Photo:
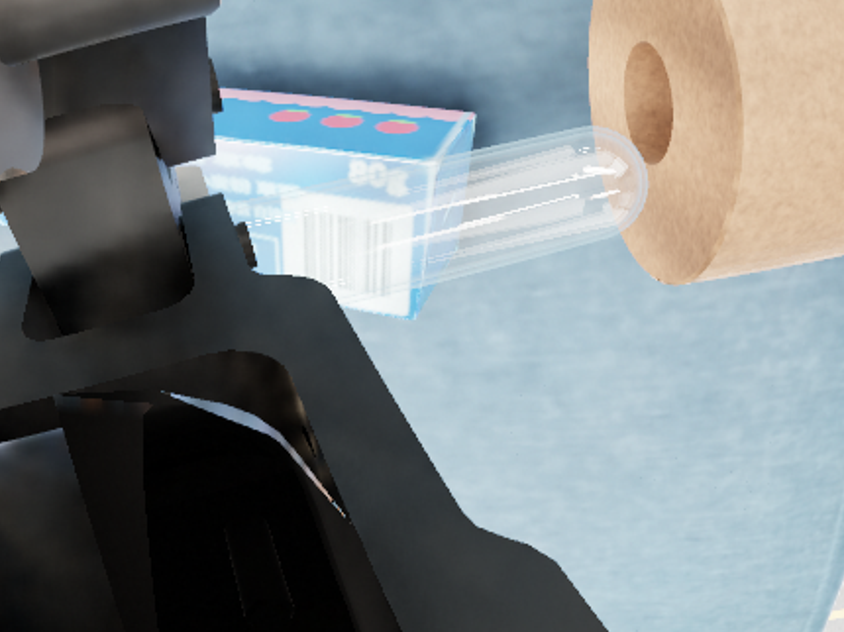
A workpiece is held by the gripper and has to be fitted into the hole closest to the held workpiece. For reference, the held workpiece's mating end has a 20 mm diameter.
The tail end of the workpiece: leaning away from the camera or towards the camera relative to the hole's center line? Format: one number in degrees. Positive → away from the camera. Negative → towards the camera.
-7

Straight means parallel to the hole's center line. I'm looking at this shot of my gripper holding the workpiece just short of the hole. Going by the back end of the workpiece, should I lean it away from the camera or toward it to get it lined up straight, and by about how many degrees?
Away from the camera, 7°

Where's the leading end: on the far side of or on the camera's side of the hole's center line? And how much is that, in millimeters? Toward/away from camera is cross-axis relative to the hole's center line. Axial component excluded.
3 mm to the far side

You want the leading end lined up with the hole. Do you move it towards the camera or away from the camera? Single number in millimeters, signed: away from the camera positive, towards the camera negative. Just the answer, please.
-3

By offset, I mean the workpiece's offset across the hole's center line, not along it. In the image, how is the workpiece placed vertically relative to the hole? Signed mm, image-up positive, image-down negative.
-12 mm

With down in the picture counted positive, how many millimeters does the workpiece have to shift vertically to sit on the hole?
-12 mm

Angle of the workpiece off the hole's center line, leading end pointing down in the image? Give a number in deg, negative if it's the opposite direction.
-7

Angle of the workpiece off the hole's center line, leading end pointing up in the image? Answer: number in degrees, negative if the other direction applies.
7
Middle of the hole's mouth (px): (646, 103)
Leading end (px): (640, 171)
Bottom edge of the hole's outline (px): (652, 165)
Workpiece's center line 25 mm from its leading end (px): (513, 202)
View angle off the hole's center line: 67°
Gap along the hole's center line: 1 mm
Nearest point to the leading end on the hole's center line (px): (640, 103)
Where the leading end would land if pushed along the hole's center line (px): (645, 170)
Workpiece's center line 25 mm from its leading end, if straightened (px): (506, 185)
